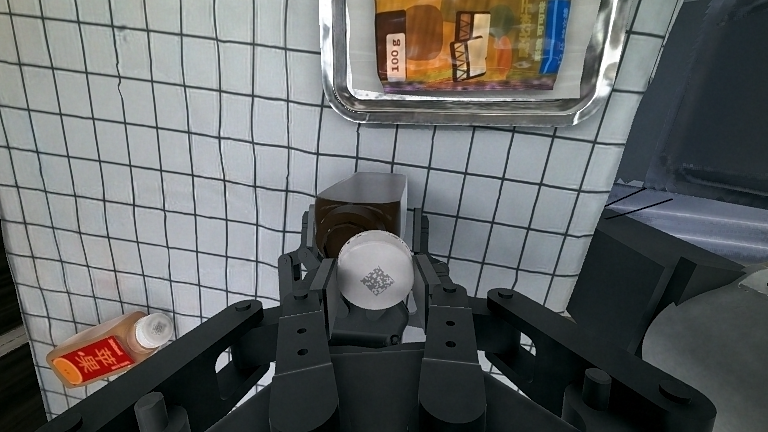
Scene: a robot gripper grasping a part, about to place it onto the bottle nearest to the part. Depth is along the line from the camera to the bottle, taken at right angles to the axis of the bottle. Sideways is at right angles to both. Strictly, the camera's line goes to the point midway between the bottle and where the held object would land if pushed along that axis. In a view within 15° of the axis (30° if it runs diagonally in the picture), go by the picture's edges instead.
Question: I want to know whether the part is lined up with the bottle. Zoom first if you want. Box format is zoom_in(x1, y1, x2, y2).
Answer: zoom_in(290, 150, 470, 330)
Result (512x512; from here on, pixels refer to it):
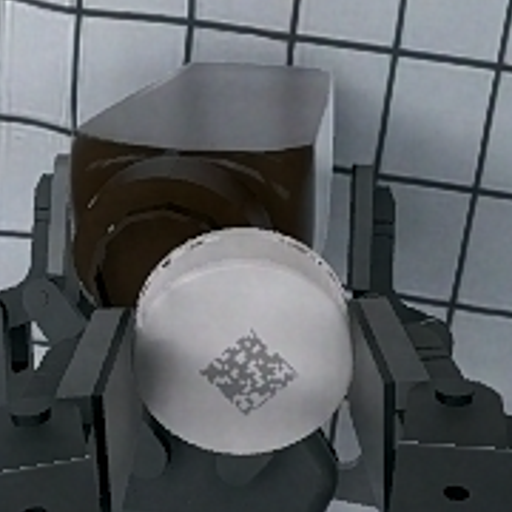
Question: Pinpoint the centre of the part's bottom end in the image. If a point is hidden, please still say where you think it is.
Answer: (242, 325)
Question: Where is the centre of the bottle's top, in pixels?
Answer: (164, 284)
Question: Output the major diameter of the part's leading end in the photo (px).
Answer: 214
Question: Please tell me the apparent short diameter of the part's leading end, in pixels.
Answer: 187
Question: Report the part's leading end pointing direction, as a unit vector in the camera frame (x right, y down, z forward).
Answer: [-0.04, -0.35, 0.94]
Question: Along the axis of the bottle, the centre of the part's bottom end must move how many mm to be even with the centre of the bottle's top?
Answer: 23.7 mm
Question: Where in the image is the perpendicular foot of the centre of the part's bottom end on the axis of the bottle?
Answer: (136, 334)
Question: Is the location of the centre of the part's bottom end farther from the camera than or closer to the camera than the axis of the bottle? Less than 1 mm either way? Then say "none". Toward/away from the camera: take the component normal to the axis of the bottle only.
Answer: Closer
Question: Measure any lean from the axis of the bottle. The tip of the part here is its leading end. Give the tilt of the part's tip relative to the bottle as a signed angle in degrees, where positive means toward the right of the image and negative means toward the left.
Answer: -9.1°
